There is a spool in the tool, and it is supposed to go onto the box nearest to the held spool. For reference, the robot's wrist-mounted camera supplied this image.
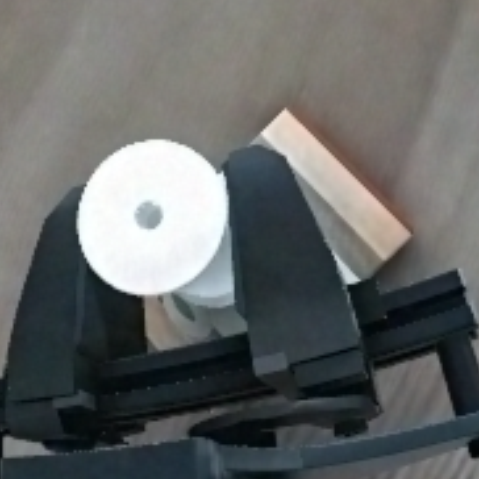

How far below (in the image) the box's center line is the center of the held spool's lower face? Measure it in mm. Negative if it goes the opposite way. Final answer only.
-3.2
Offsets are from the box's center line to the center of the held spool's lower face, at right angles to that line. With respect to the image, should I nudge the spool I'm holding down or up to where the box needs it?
down
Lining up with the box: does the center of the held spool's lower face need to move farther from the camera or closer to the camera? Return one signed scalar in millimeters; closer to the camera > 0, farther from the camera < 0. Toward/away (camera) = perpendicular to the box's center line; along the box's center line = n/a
8.6
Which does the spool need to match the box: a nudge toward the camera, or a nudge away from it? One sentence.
It needs a nudge toward the camera.
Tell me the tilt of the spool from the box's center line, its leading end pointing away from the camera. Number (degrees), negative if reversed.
3
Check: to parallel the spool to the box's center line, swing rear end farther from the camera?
Yes
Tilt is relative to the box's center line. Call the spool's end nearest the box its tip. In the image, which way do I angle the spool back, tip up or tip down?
Tip up
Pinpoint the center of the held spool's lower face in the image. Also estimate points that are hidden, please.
(215, 250)
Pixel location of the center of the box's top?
(250, 262)
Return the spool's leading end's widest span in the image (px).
114 px
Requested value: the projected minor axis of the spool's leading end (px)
109 px
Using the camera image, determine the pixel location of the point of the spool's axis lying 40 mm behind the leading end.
(164, 224)
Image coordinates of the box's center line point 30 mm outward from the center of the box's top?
(215, 263)
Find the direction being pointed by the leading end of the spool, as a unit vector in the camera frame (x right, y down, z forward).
[0.28, 0.38, 0.88]
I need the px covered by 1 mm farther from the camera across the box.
3.7
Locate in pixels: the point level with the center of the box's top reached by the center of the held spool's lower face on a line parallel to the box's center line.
(219, 250)
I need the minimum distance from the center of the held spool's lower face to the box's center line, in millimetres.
9.2 mm
